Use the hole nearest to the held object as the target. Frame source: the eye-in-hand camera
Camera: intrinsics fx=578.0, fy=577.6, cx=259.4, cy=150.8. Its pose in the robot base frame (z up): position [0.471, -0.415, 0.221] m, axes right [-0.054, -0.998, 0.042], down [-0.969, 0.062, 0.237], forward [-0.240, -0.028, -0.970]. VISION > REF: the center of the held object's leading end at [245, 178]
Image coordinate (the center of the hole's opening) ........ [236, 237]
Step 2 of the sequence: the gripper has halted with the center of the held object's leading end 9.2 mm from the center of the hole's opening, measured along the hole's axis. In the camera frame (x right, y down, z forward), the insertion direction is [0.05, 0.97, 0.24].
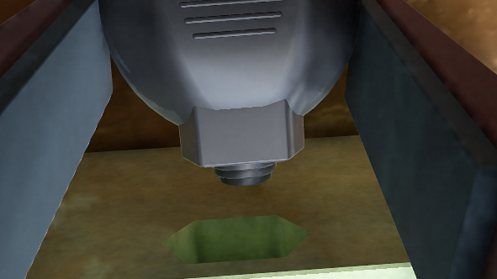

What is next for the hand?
Shift the held object 2 mm left and 6 mm towards the camera. Then push it straight in.
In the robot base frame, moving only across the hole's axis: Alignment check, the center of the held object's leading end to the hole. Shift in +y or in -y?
+y
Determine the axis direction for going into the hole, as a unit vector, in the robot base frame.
[-1.00, 0.00, 0.00]
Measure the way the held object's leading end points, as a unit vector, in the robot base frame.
[-1.00, -0.01, -0.02]
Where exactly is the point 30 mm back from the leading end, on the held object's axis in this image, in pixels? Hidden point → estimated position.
[232, 12]
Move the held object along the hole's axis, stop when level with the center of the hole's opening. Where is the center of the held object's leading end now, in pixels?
[248, 225]
